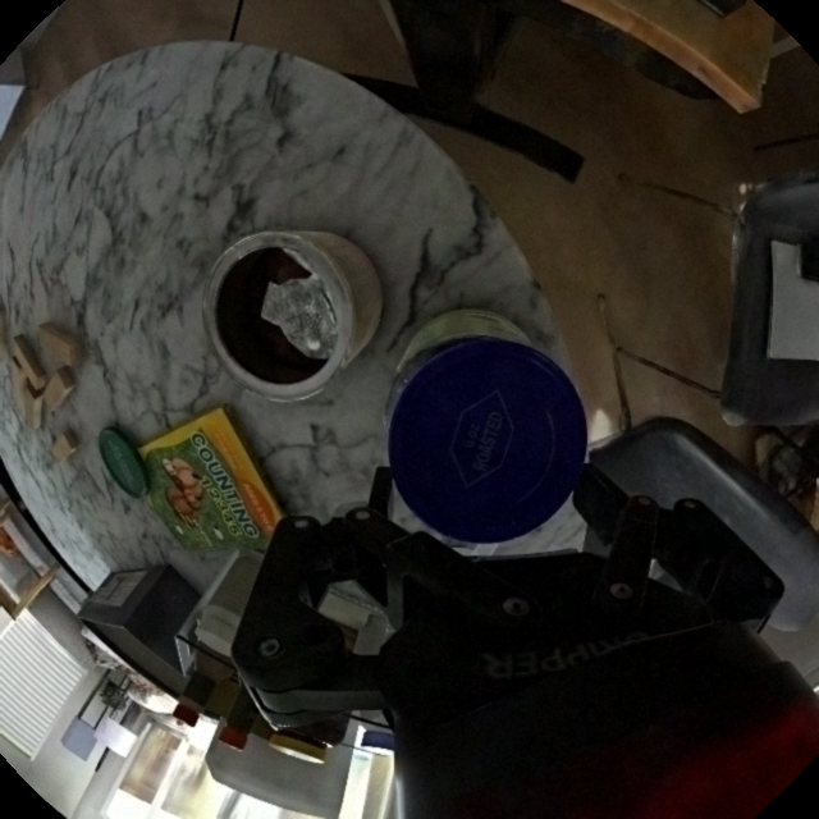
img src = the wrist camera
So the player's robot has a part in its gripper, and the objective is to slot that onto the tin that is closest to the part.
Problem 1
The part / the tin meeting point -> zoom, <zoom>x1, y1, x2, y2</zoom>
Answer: <zoom>290, 270, 620, 600</zoom>
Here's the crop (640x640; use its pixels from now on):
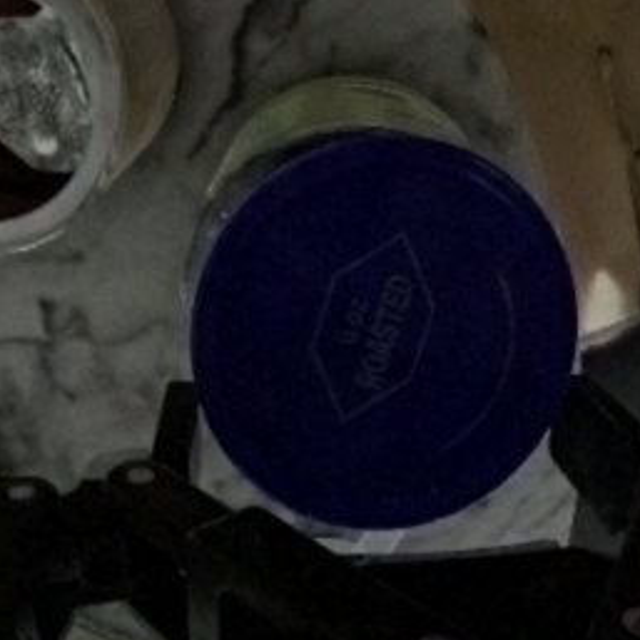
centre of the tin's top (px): (352, 298)
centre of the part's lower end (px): (390, 336)
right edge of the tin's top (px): (528, 288)
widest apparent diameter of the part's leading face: 389 px
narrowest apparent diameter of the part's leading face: 368 px
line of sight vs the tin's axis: 27.4°
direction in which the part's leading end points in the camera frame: [-0.04, -0.07, 1.00]
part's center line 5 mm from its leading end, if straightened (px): (391, 348)
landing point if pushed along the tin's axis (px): (386, 299)
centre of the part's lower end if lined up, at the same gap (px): (353, 336)
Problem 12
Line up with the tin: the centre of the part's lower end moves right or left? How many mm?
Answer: 8.2 mm left
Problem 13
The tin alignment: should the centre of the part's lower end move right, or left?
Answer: left
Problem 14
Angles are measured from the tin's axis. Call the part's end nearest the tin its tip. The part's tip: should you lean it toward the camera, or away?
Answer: toward
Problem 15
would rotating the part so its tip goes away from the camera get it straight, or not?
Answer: no
